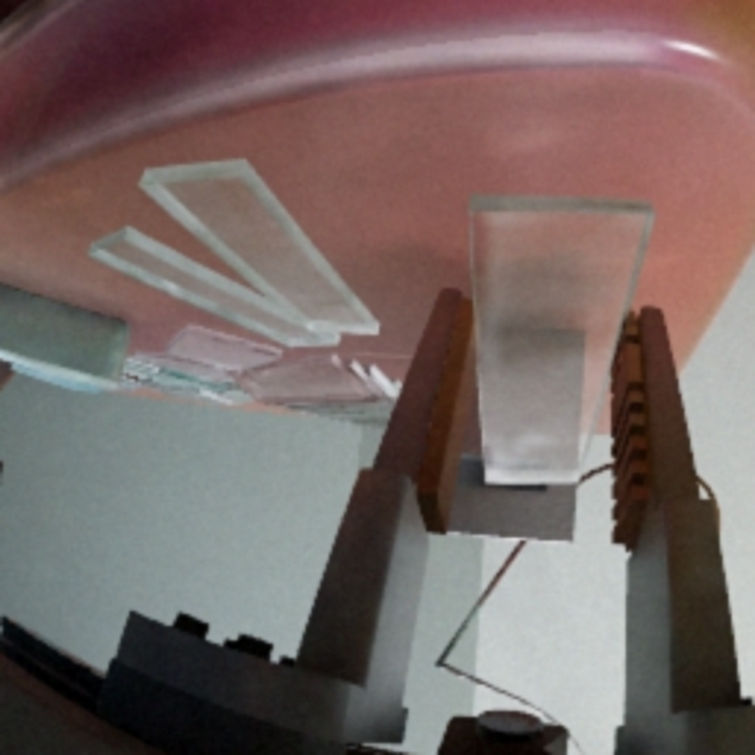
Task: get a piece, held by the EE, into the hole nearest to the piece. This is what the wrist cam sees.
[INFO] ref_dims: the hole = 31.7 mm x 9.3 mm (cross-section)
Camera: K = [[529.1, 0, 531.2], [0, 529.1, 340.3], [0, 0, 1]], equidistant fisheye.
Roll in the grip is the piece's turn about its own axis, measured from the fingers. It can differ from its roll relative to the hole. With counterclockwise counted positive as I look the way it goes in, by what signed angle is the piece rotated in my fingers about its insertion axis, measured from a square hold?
6.0°
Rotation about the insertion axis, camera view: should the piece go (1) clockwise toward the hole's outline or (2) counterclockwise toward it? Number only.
1
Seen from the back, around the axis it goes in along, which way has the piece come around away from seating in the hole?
Counterclockwise
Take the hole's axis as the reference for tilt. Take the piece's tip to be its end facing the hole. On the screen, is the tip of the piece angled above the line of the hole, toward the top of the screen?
No
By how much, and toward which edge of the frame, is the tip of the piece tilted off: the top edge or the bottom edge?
21.6° toward the bottom edge
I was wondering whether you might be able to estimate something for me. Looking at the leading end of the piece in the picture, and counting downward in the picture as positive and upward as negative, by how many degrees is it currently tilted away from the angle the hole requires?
+21.6°
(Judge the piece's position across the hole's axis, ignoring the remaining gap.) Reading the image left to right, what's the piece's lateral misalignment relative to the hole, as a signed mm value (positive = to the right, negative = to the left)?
+11.2 mm
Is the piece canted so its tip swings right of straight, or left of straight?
Left
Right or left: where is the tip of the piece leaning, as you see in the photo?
left
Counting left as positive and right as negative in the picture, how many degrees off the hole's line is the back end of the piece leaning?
-3.2°
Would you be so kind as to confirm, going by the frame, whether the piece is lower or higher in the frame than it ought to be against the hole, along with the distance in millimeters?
Lower, 1.6 mm
